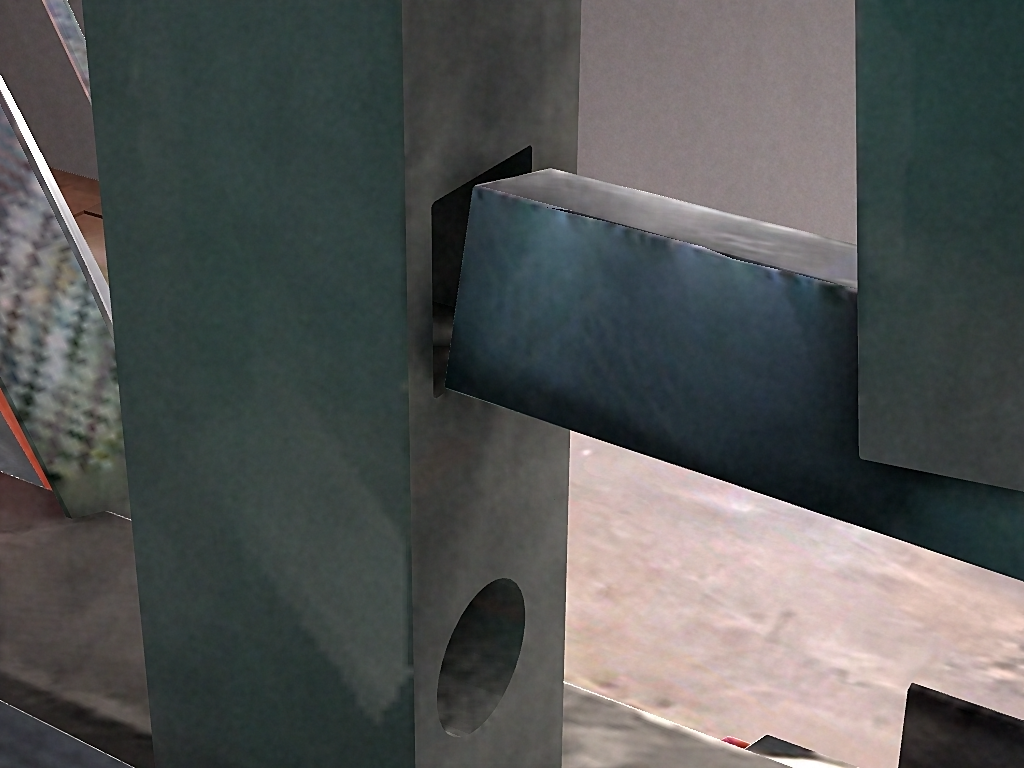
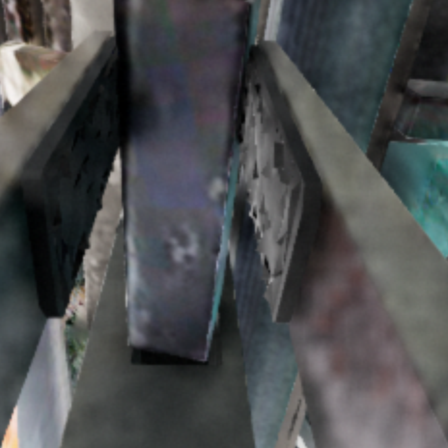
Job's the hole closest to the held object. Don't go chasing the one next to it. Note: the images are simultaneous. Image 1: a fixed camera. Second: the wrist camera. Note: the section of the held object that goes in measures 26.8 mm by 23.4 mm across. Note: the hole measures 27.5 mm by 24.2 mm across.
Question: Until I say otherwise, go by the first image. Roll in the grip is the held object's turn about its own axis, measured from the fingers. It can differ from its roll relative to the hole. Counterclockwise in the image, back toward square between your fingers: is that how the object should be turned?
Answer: Yes

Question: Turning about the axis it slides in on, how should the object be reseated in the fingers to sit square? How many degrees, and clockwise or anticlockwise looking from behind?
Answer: 13 degrees anticlockwise

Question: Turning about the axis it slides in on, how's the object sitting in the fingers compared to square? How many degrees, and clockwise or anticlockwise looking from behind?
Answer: 13 degrees clockwise

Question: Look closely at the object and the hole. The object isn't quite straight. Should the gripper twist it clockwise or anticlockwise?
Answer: anticlockwise
